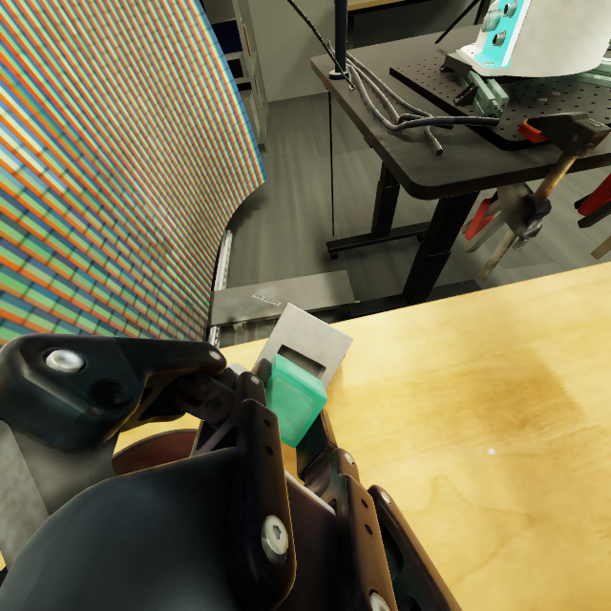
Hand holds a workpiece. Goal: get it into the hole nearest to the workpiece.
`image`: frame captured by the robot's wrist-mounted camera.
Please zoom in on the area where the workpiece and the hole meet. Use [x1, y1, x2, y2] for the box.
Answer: [200, 310, 370, 480]
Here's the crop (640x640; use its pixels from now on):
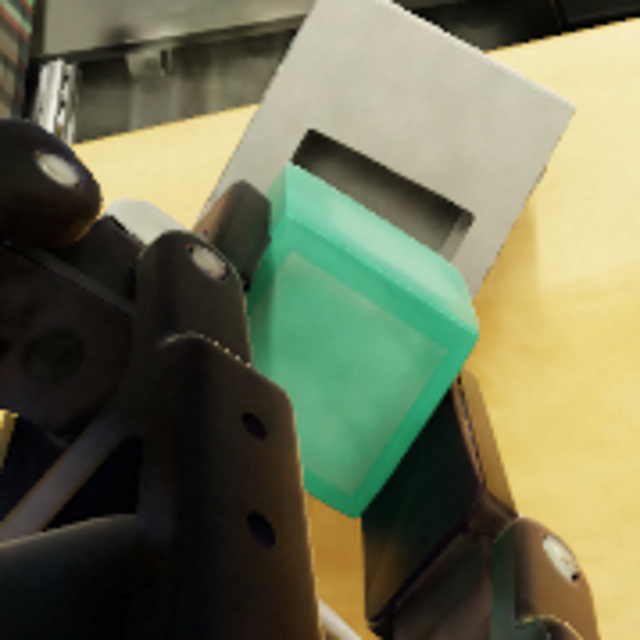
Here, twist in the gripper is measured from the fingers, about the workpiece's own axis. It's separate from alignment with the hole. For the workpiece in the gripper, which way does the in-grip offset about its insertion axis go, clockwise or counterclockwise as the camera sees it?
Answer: counterclockwise
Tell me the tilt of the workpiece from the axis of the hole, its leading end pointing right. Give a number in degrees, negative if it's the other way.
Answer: -1.9
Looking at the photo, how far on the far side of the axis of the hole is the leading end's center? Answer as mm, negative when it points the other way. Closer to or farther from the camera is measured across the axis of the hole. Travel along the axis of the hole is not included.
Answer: -1.3
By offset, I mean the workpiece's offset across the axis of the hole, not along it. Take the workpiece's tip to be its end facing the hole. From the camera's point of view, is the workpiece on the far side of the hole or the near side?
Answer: The near side
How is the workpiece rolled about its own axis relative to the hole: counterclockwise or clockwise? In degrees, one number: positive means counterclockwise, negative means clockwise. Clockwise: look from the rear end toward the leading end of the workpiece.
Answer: -5.5
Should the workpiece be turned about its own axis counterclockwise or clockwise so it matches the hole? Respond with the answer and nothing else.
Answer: Counterclockwise
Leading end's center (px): [320, 295]
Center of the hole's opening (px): [350, 248]
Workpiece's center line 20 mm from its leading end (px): [316, 351]
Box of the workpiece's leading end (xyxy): [177, 155, 462, 432]
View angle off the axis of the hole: 16.8°
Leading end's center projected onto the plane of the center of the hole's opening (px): [330, 239]
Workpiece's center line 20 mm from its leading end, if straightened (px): [312, 344]
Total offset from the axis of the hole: 4.6 mm
